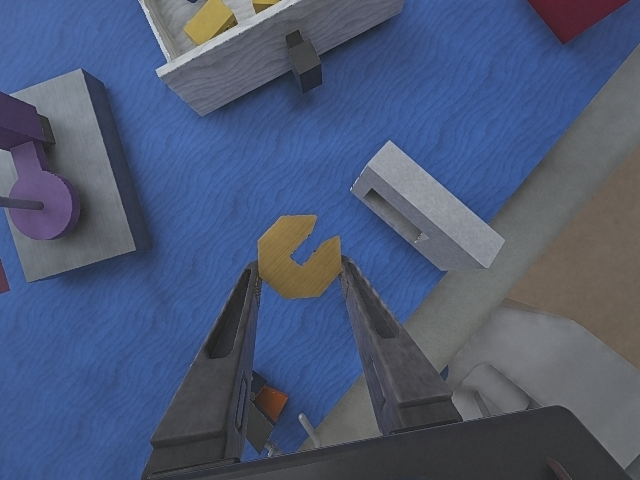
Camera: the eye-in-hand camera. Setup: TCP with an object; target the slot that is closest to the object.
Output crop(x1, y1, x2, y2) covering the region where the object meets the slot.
crop(190, 90, 470, 370)
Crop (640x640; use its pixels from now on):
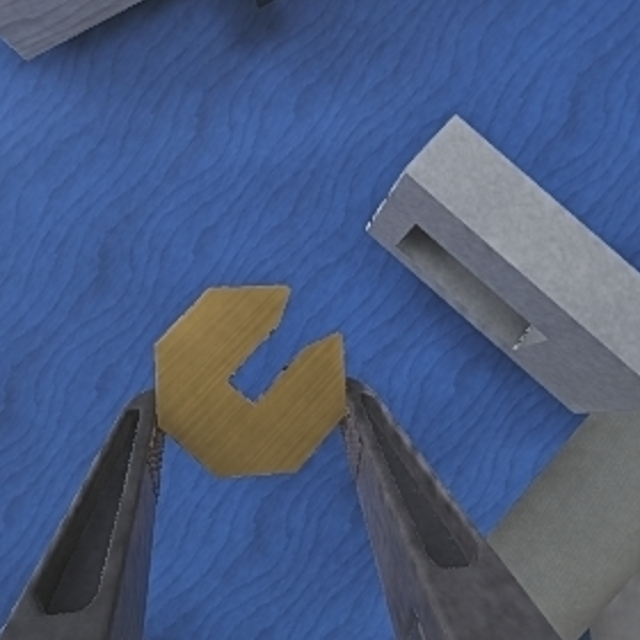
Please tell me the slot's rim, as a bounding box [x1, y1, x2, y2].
[395, 223, 548, 349]
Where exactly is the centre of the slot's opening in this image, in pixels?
(467,289)
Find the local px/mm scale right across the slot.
3.7
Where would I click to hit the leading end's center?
(310,314)
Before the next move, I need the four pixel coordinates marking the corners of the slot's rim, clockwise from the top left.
(415,223), (548,339), (513,349), (395,246)
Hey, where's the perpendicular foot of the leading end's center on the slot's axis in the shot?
(389,386)
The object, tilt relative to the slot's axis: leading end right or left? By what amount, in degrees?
right, 0.6°
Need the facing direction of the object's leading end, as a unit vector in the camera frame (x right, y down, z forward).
[0.66, -0.74, 0.14]
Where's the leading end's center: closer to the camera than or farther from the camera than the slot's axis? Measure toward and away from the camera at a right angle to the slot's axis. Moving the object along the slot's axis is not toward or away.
closer
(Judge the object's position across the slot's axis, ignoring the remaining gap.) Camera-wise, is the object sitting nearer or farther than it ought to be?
nearer
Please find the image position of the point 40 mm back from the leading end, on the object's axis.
(202,434)
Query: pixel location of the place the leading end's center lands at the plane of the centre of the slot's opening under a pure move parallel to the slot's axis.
(394,222)
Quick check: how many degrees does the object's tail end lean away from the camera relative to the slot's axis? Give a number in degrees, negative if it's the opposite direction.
5.2
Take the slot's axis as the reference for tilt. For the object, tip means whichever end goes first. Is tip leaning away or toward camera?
toward
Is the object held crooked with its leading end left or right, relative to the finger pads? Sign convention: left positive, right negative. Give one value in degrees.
-45.4
